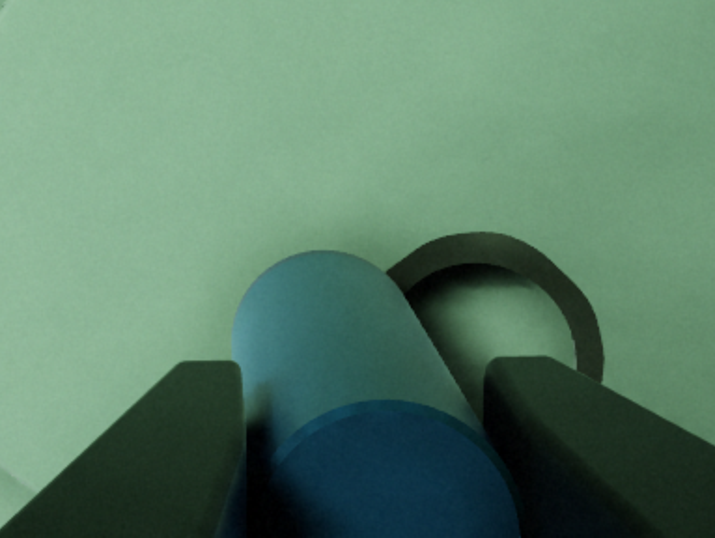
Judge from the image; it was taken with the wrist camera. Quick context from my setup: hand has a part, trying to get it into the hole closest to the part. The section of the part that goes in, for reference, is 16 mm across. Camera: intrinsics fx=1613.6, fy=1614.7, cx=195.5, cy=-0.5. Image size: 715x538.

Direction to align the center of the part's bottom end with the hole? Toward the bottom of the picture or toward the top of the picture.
Down
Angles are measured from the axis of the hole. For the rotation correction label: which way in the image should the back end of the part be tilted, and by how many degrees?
Left, 10°
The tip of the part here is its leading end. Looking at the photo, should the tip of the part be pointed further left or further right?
It should be pointed further right.
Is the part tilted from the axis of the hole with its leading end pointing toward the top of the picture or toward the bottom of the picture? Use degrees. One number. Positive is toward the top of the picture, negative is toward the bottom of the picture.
7
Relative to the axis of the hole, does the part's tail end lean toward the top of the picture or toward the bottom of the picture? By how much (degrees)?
Down, 7 degrees
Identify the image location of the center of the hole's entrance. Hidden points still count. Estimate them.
(477, 360)
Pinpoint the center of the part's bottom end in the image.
(323, 340)
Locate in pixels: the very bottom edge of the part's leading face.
(323, 432)
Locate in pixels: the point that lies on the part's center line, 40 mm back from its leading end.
(369, 486)
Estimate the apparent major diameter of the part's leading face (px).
185 px
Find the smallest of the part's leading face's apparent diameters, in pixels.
182 px
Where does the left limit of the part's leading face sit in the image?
(230, 342)
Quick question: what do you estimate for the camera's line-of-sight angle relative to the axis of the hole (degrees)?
7 degrees
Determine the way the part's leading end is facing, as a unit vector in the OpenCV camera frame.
[0.01, -0.01, 1.00]
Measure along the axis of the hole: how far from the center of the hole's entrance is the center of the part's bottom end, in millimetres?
Can't tell exactly when looking along the axis: probably 0 to 10 mm. A look from the side would help.
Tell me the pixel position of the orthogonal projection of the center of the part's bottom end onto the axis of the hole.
(475, 368)
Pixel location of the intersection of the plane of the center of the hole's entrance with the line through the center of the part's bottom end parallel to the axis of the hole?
(330, 334)
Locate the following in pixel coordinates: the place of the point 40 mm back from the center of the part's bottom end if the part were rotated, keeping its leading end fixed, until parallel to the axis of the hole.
(250, 409)
